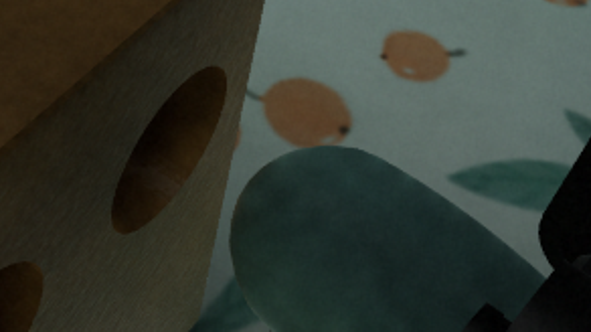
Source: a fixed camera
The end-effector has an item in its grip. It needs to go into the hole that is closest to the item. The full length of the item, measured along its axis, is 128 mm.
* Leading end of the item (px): [249, 188]
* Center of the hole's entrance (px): [171, 151]
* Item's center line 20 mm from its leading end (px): [353, 263]
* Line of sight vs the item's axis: 70.4°
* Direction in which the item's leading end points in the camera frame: [-0.70, -0.49, 0.53]
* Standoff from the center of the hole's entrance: 14.8 mm
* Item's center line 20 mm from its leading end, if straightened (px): [359, 259]
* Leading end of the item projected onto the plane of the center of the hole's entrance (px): [176, 140]
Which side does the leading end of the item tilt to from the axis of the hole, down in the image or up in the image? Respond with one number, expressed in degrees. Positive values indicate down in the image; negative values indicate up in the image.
-3.1
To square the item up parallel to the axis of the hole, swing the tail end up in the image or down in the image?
Up
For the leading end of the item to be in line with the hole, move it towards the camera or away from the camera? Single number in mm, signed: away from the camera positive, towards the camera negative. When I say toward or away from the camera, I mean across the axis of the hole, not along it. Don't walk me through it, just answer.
0.9
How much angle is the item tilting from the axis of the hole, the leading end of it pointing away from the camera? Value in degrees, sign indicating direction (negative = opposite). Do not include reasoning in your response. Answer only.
6.3
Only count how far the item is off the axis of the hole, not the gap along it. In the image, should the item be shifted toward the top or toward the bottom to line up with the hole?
Toward the bottom
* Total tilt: 7.0°
